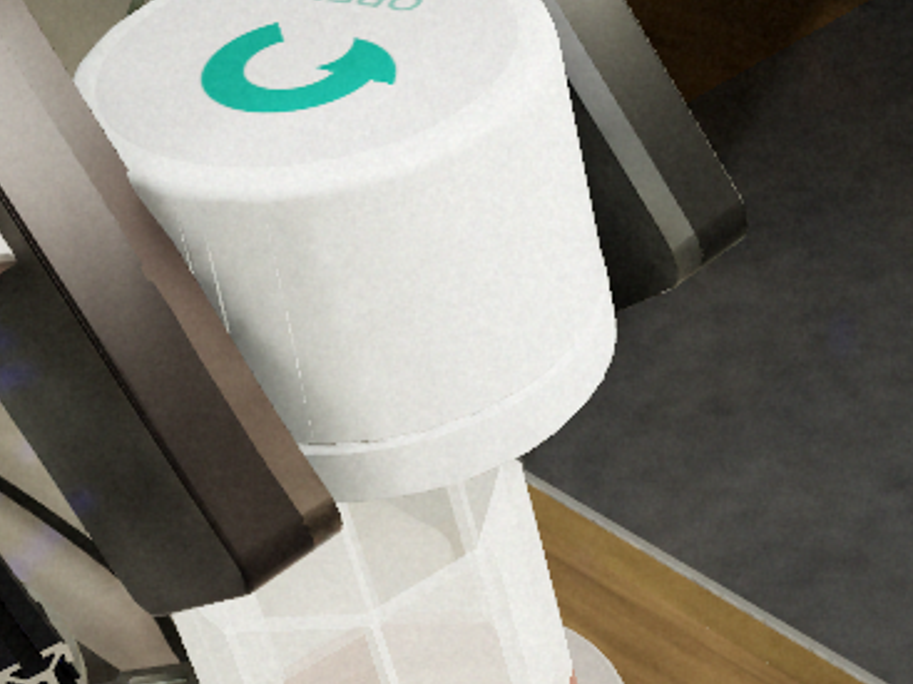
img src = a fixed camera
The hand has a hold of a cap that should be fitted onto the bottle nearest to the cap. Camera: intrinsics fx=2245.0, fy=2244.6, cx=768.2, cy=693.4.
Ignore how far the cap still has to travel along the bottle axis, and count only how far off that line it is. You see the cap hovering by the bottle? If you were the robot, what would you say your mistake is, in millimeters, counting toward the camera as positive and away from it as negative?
-2.7 mm
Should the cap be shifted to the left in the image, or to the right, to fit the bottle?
It should be shifted to the left.
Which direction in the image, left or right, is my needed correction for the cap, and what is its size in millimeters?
Left, 6.3 mm
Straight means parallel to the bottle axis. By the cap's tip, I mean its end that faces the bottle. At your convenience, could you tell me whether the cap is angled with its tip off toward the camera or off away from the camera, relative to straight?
Away
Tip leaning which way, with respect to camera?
Away from the camera.
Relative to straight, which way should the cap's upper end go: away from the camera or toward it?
Its upper end should go away from the camera.
